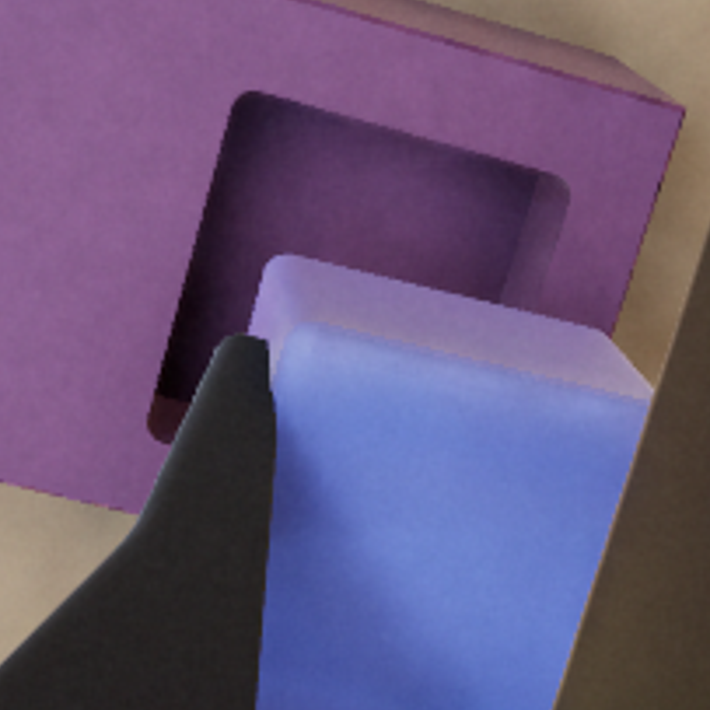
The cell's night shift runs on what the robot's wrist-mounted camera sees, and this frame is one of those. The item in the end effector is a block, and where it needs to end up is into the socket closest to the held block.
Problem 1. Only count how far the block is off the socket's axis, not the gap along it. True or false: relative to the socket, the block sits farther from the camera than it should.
True
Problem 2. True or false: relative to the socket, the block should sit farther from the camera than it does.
False
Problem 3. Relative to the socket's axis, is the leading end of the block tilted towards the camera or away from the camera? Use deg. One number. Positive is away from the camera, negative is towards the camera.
1.1
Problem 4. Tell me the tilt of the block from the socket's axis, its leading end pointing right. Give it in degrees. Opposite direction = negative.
-0.8
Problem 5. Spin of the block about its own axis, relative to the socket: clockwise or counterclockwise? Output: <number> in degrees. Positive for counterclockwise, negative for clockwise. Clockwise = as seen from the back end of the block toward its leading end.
1.1
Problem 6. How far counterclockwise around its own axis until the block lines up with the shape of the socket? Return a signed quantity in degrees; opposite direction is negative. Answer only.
-1.1
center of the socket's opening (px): [357, 310]
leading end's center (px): [393, 465]
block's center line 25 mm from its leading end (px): [434, 567]
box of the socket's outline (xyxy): [141, 85, 577, 518]
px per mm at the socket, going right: 10.9
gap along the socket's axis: 27.2 mm
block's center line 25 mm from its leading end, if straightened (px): [431, 575]
